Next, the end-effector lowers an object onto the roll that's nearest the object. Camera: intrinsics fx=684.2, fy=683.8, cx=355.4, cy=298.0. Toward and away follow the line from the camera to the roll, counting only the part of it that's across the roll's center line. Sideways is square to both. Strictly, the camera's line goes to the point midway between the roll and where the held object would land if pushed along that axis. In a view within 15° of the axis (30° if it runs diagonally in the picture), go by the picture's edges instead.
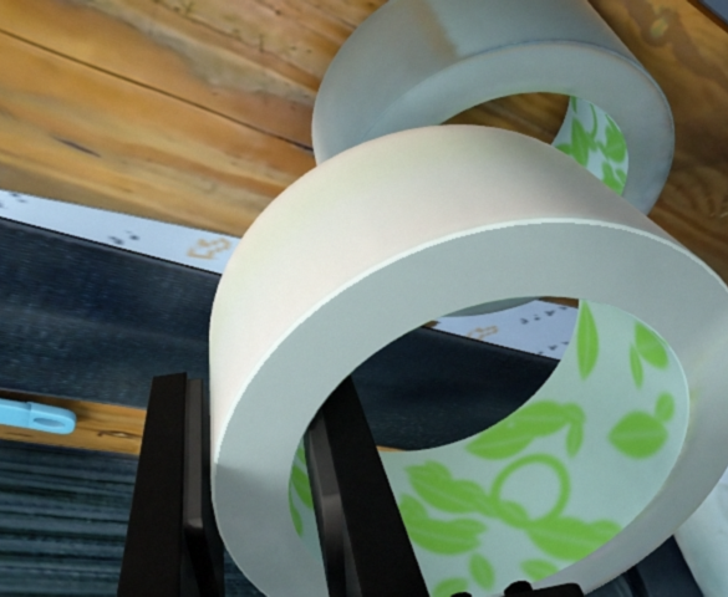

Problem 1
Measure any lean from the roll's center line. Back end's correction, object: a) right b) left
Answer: b
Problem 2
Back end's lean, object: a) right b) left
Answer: a
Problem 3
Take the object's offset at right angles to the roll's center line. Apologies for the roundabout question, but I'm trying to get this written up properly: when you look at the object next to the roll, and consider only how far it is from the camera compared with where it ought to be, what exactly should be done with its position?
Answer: Move it farther from the camera
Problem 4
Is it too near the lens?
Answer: Yes
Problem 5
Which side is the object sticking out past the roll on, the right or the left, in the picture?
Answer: left
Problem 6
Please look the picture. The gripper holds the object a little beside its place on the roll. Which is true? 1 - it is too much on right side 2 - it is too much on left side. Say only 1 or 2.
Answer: 2
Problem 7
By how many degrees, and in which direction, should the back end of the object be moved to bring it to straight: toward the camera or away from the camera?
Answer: 15°, away from the camera
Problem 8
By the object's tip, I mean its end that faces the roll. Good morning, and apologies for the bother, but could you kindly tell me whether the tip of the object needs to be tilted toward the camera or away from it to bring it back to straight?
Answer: Toward
